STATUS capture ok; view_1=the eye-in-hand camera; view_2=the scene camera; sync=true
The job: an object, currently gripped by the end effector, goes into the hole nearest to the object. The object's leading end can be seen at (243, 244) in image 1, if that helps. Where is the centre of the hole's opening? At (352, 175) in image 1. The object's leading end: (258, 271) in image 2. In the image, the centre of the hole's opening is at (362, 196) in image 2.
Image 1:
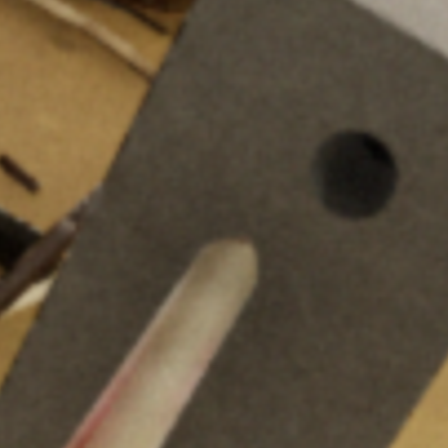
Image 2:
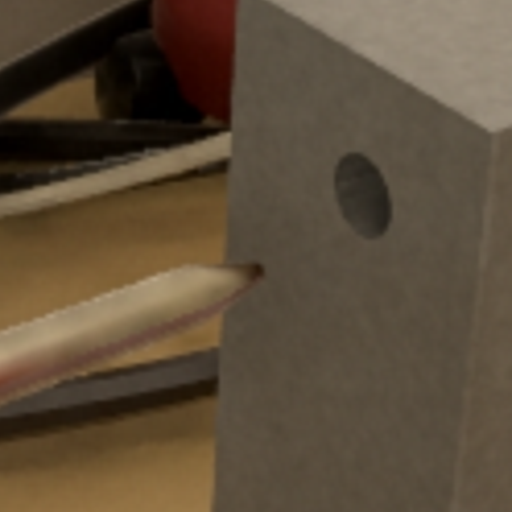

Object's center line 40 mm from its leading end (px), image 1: (144, 401)
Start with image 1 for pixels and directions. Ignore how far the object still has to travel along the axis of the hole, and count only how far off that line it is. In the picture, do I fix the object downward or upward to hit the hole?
Fix it upward in the picture.
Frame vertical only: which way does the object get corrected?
Toward the top
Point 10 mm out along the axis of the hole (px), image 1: (325, 205)
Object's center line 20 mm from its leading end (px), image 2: (88, 336)
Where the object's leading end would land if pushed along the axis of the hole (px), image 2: (323, 248)
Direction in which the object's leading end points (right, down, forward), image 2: [0.66, -0.22, 0.71]
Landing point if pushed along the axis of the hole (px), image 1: (266, 220)
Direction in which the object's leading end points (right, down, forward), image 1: [0.26, -0.44, 0.86]
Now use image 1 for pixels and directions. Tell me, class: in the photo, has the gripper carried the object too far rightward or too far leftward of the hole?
It has carried it too far leftward.
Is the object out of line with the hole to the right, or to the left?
left
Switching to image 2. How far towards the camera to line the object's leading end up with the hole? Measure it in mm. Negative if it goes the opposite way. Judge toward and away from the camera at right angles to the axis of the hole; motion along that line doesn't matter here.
9.0
